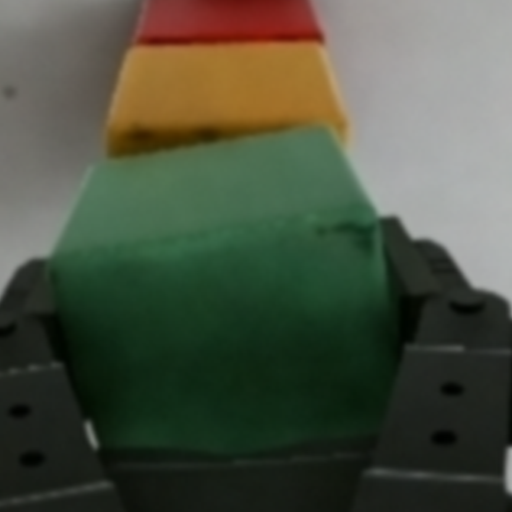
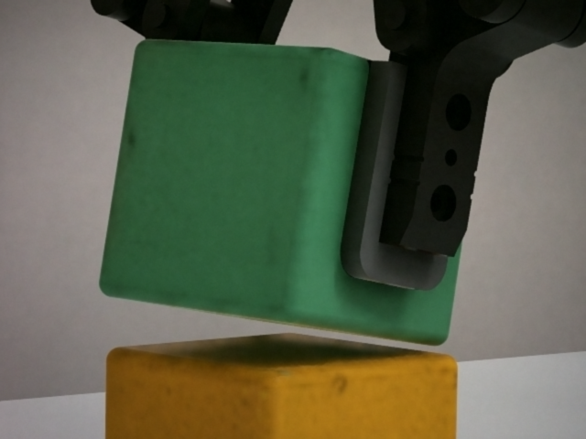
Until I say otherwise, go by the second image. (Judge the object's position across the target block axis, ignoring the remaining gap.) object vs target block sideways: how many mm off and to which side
1.7 mm, left
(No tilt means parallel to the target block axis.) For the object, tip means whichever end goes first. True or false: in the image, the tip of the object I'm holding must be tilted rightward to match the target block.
True
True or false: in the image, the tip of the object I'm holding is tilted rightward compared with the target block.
False
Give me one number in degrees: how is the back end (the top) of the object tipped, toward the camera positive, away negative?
-7°
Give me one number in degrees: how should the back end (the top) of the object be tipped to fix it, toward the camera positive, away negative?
+7°
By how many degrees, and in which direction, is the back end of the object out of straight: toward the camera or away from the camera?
7°, away from the camera
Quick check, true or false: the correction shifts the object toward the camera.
False
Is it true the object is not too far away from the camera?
Yes
